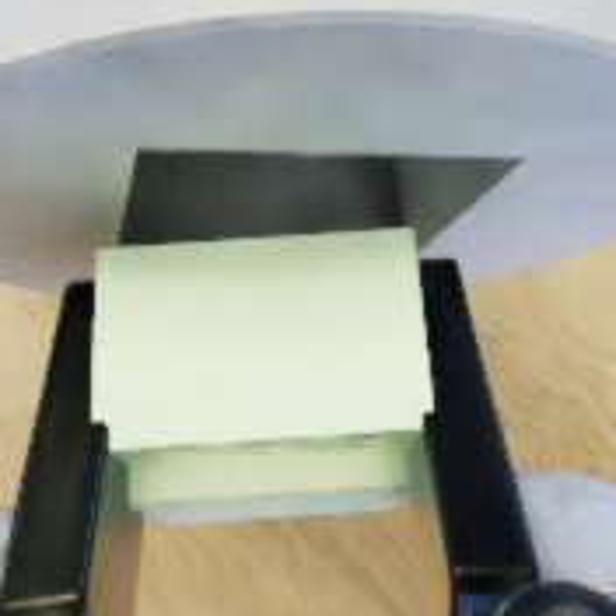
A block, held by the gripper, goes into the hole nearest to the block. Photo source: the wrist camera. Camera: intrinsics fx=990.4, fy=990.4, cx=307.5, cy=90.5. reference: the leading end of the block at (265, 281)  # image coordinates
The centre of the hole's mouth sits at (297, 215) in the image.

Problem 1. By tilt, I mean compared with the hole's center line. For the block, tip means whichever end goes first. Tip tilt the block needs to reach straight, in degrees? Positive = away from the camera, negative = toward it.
-2°
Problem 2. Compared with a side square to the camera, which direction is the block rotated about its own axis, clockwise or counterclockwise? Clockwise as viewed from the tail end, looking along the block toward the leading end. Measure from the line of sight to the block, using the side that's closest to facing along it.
counterclockwise
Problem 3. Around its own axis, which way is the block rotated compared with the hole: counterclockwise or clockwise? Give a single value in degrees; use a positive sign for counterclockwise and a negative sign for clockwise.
14
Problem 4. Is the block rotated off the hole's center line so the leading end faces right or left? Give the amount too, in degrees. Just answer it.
0°
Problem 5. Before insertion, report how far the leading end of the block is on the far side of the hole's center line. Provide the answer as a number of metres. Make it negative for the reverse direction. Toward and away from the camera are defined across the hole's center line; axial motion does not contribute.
0.0086
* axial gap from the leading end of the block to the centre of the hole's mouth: 0.0048 m
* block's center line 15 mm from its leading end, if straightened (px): (271, 419)
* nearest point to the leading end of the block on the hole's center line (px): (300, 259)
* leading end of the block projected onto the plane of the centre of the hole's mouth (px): (263, 240)
